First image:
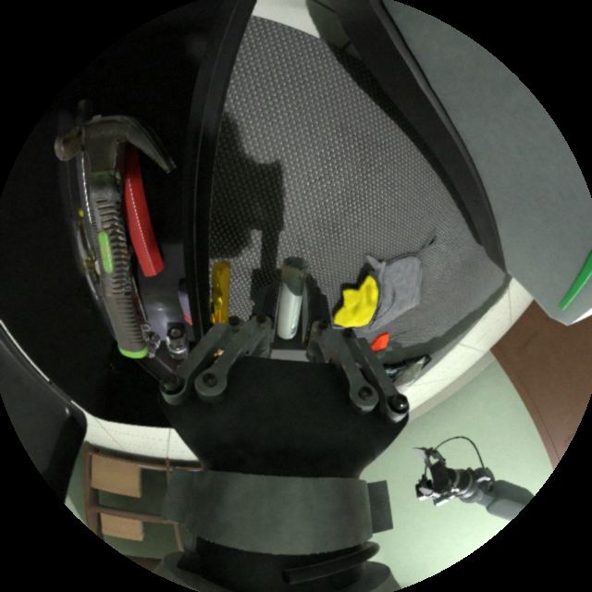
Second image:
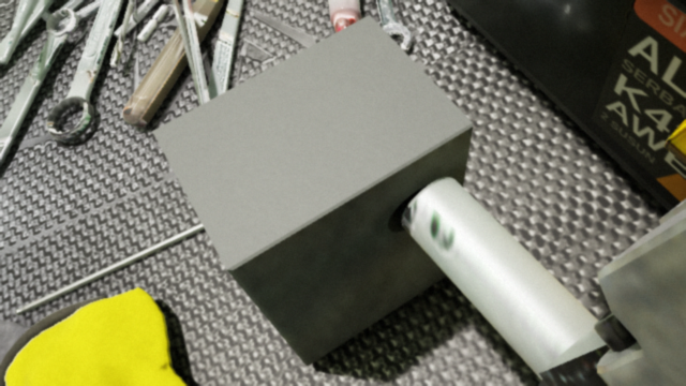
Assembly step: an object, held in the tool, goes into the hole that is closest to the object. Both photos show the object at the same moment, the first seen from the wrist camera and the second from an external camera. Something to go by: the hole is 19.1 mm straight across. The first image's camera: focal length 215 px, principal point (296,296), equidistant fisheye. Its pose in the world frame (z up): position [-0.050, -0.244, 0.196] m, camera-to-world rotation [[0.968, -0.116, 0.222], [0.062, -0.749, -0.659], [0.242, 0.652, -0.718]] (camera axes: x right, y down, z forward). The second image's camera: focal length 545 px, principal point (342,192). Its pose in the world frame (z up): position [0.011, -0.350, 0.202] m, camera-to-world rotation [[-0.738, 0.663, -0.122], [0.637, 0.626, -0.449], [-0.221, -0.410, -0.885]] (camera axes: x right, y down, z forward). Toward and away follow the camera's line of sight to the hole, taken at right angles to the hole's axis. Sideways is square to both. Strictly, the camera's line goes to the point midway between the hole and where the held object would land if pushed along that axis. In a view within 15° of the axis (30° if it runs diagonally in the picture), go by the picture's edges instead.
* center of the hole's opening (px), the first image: (286,329)
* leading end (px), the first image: (286,332)
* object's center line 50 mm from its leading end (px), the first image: (292,288)
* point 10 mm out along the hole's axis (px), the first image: (288,322)
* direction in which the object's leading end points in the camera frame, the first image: [-0.12, 0.78, 0.62]
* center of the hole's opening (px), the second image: (419,207)
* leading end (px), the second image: (426,200)
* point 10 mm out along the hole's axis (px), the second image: (442,237)
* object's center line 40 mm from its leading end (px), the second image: (549,328)
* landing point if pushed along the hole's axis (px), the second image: (422,196)
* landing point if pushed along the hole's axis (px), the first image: (286,333)
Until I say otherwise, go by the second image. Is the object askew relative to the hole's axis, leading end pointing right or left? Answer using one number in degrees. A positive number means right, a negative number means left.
-4
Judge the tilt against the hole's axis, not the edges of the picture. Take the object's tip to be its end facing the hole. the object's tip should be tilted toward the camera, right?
no
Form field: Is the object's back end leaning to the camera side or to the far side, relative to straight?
The back end leans 3° to the far side.
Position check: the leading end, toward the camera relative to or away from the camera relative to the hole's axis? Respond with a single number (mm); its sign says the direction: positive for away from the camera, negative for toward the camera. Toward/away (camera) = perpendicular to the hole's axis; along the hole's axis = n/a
-4.3
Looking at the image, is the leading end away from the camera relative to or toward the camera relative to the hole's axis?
toward
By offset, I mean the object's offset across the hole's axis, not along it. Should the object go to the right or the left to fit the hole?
It should go to the left.
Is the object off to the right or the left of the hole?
It's off to the right.
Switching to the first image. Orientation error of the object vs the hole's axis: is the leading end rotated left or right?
right
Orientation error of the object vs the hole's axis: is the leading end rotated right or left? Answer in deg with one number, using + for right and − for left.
5
